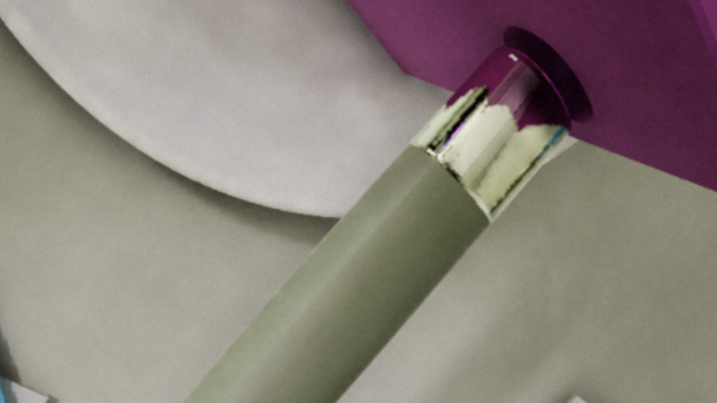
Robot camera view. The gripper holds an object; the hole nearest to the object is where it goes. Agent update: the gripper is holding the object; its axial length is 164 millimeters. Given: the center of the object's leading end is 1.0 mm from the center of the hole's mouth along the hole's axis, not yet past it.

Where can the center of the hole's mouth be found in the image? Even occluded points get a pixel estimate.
(548, 76)
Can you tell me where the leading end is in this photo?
(538, 86)
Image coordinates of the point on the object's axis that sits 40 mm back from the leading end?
(322, 326)
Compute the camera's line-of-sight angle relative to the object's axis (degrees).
70°
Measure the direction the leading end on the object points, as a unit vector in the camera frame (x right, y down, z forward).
[0.67, -0.74, 0.10]
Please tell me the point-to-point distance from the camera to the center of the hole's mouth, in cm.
9.3 cm
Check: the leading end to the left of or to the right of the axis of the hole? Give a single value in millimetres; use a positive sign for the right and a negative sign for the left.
-0.1
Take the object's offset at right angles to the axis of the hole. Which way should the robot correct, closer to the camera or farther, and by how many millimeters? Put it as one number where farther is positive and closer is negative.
-1.8 mm
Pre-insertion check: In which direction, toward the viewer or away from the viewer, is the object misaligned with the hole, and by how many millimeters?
Away from the viewer, 1.8 mm
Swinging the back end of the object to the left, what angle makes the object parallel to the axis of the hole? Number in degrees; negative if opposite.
-1
